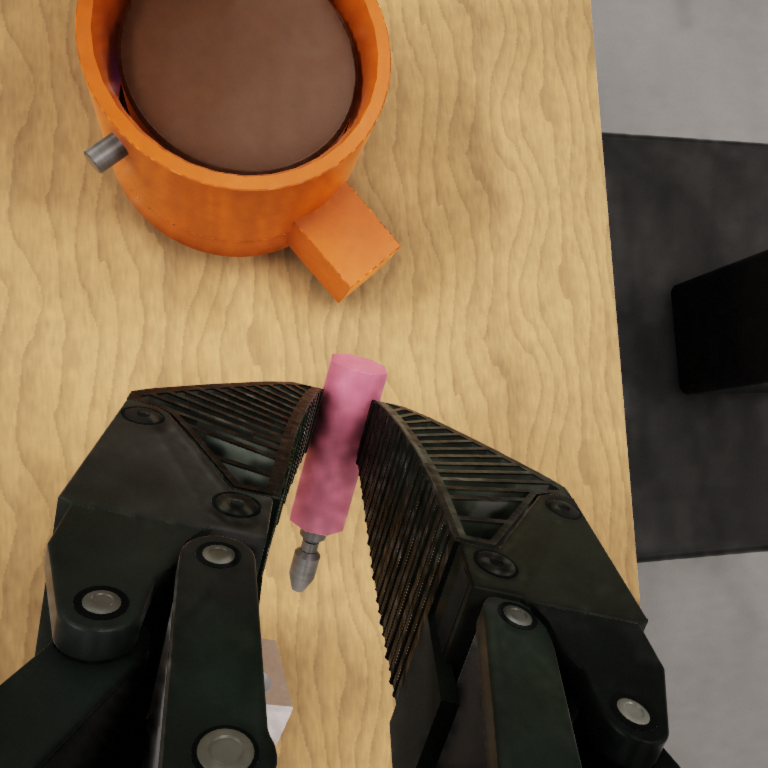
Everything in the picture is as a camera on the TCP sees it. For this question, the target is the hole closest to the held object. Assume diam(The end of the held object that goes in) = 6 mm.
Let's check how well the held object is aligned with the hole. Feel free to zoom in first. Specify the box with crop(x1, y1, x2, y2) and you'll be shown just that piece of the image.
crop(160, 458, 470, 768)
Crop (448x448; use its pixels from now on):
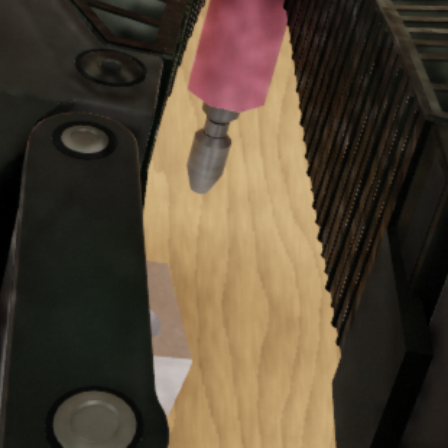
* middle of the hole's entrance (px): [138, 320]
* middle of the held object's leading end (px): [199, 189]
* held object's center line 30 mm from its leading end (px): [244, 22]
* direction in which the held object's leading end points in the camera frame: [-0.26, 0.93, 0.27]
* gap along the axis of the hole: 28.5 mm
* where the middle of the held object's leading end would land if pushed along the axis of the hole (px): [137, 330]
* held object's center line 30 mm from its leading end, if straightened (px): [269, 27]

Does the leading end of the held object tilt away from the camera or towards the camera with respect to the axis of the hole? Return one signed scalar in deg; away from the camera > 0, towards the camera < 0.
2

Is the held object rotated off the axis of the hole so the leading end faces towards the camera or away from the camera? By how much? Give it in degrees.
away, 2°

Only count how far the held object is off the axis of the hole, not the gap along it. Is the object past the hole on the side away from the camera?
No

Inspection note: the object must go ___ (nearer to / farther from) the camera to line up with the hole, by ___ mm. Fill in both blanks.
Farther from, 2.3 mm

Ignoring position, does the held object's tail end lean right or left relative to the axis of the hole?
left

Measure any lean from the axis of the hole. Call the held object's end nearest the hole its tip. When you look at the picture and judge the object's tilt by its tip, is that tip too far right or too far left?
The tip is too far right.
